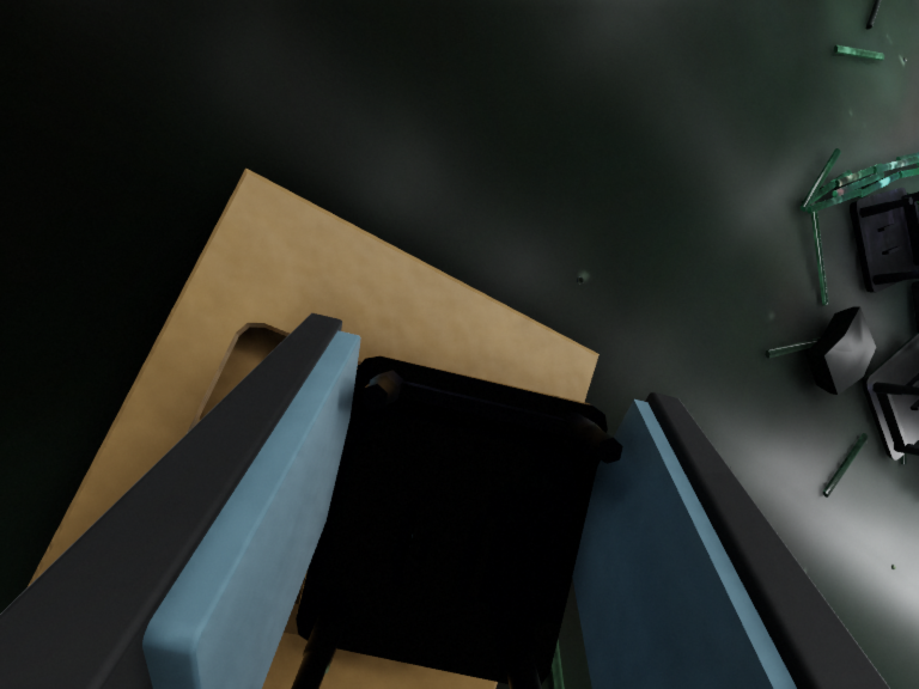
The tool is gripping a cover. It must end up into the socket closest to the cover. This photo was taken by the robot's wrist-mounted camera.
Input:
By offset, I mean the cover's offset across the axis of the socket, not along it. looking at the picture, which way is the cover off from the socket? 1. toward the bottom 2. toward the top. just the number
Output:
1
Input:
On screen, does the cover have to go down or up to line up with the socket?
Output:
Up
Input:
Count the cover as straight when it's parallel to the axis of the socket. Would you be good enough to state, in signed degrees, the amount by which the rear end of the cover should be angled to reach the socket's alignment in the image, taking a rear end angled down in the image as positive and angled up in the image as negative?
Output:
-2°
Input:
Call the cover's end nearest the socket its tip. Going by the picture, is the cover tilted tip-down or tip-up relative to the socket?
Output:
tip-up
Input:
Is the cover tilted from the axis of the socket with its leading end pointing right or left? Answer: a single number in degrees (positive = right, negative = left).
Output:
21
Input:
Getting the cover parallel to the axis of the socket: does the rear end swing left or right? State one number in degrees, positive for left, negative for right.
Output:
-21
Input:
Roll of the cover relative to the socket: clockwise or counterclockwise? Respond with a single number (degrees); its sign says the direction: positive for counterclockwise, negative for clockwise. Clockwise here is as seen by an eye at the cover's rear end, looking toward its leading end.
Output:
9
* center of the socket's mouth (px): (310, 487)
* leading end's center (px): (453, 516)
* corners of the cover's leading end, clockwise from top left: (361, 348), (608, 407), (543, 680), (293, 627)
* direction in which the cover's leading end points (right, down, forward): [-0.04, 0.00, 1.00]
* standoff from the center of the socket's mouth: 17 mm
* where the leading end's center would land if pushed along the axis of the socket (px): (418, 487)
